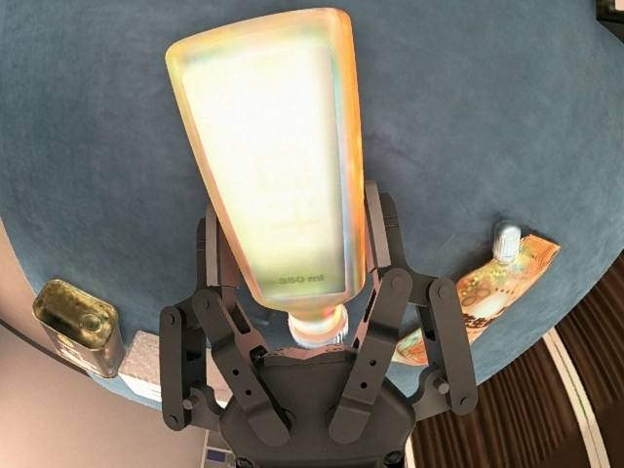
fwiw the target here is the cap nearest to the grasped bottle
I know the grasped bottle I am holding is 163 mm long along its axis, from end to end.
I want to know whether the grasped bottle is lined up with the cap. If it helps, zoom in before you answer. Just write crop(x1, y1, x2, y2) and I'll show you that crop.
crop(170, 160, 460, 450)
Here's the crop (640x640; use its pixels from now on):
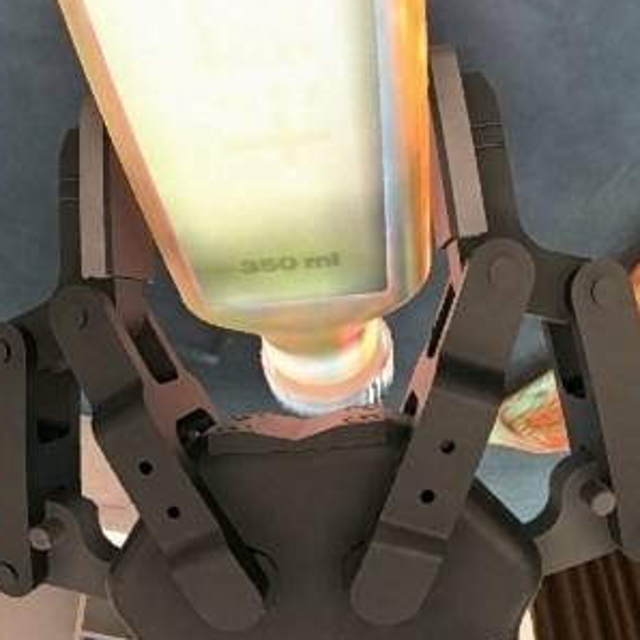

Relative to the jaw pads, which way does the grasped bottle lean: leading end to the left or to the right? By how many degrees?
0°

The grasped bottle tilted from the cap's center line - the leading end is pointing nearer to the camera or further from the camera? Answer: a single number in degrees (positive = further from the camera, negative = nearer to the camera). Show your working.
If it were straight, the grasped bottle would be seen about 37° from end-on
It's seen about 34° from end-on
Its back end leans 37 - 34 = 3° nearer to the camera, so its leading end points further from the camera
Answer: +3
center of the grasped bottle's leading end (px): [322, 338]
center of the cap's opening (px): [325, 346]
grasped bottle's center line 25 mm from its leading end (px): [311, 287]
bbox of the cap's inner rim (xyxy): [266, 300, 385, 396]
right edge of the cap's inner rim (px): [385, 333]
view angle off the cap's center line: 36°
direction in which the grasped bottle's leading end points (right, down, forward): [0.13, 0.76, 0.63]
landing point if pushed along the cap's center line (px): [324, 346]
